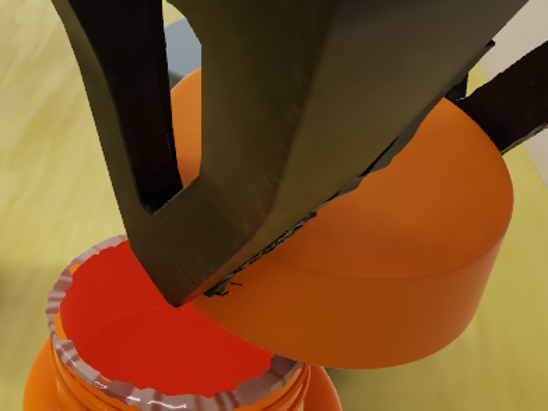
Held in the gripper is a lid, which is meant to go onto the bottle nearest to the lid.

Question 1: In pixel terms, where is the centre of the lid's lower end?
(305,230)

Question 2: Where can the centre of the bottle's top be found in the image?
(174,305)

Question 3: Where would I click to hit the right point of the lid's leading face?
(477,256)

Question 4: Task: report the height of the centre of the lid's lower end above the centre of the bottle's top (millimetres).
7.6 mm

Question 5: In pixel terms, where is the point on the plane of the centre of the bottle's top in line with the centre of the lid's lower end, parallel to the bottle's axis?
(303,269)

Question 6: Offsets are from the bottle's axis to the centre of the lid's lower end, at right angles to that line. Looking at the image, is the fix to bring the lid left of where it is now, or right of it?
The fix is to bring it left.

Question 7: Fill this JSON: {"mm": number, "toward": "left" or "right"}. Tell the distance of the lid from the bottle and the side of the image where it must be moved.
{"mm": 19.8, "toward": "left"}

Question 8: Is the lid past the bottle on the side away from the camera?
Yes

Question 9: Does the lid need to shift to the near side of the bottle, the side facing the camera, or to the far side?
near

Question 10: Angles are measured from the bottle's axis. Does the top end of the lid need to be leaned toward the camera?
No

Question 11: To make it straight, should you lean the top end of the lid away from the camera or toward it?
away

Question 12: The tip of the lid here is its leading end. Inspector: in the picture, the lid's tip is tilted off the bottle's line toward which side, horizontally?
Left

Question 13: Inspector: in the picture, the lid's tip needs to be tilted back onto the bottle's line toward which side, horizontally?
Right
